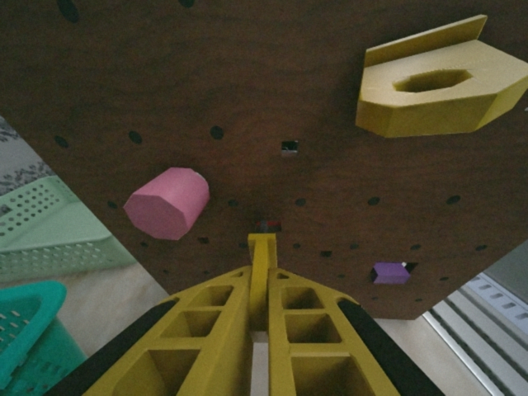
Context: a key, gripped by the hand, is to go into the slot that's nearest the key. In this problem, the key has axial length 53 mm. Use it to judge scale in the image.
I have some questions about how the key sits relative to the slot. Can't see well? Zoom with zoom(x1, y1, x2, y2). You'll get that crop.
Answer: zoom(170, 180, 330, 340)
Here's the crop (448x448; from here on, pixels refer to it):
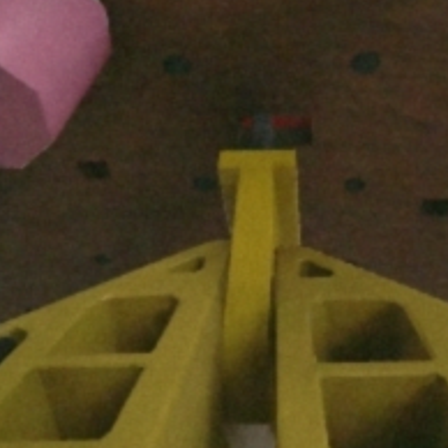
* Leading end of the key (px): [264, 138]
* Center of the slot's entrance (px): [274, 131]
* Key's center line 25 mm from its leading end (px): [259, 238]
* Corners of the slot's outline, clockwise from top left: [234, 117], [312, 117], [312, 144], [238, 143]
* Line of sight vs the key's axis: 45°
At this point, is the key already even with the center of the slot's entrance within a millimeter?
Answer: No
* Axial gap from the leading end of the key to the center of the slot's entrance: 4.0 mm
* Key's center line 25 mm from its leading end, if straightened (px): [256, 241]
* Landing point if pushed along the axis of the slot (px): [265, 125]
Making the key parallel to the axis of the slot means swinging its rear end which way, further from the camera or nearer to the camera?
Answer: Further
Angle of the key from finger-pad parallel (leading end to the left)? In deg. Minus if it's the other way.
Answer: -1
